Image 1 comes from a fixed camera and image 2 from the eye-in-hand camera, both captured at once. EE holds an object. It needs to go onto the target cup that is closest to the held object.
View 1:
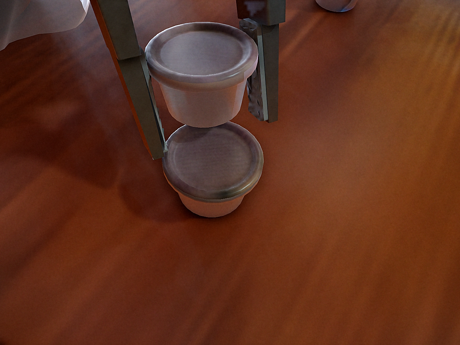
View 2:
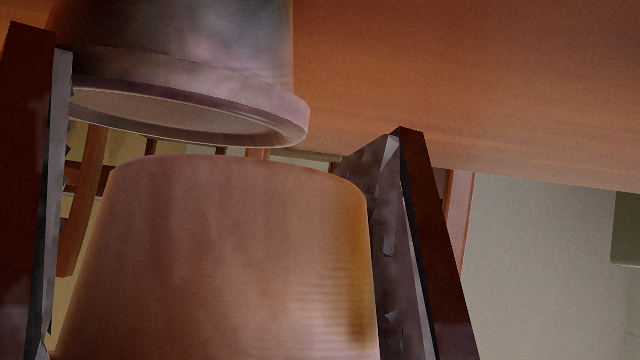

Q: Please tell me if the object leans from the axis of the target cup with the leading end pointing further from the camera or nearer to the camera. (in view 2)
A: further
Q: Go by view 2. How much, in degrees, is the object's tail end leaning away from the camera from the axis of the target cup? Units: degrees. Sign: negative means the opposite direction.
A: -7
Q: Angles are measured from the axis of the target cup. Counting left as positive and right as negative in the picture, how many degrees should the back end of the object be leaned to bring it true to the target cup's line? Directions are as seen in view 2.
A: 2°
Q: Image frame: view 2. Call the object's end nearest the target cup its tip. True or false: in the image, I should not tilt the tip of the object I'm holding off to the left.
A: True
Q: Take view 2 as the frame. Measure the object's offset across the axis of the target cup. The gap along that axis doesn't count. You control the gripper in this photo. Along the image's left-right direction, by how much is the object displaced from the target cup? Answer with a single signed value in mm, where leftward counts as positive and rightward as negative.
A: -11 mm
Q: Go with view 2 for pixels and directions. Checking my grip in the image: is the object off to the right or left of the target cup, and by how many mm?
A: Right, 11 mm
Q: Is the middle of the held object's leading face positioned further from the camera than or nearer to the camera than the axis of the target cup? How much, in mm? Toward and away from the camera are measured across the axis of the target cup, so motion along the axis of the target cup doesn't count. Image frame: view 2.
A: 16 mm nearer
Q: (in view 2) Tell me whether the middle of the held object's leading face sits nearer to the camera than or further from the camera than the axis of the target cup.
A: nearer
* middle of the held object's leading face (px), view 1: (204,104)
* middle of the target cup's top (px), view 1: (213,154)
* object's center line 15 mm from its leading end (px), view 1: (202,73)
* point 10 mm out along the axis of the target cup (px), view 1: (213,138)
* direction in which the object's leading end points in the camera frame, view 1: [-0.01, 0.66, 0.75]
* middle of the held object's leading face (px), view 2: (241,182)
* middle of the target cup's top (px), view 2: (163,121)
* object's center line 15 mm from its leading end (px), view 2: (228,309)
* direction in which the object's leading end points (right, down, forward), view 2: [0.08, -0.98, 0.20]
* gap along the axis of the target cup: 8 mm
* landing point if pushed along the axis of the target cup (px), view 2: (250,116)
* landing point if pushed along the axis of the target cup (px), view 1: (204,118)
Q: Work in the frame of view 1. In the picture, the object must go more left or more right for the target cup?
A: More right
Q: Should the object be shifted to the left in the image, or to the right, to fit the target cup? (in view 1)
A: It should be shifted to the right.
